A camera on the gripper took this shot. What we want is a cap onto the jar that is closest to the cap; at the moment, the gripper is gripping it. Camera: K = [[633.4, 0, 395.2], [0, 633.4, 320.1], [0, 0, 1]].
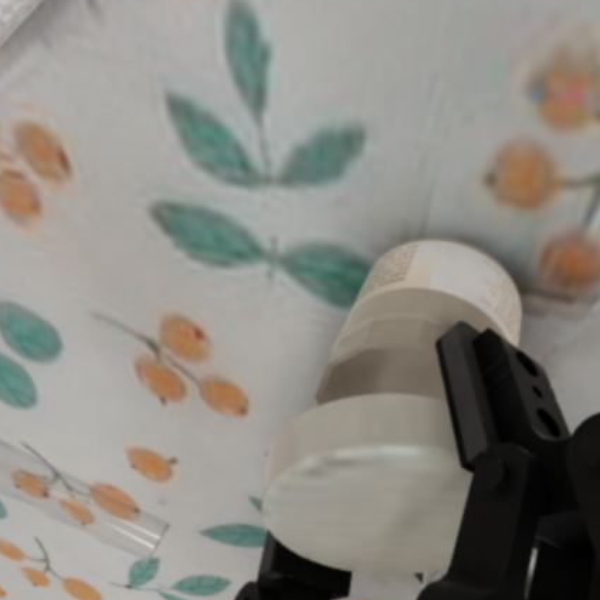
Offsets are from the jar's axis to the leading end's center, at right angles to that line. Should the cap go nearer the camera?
No

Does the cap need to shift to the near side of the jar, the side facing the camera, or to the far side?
far

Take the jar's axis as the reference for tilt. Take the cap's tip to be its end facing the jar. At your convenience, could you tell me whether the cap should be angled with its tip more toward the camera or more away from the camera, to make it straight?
Away

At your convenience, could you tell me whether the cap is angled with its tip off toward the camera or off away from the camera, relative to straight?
Toward

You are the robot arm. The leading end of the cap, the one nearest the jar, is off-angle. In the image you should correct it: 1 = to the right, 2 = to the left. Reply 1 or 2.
1

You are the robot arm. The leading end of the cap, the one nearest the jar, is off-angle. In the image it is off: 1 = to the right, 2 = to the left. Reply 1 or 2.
2
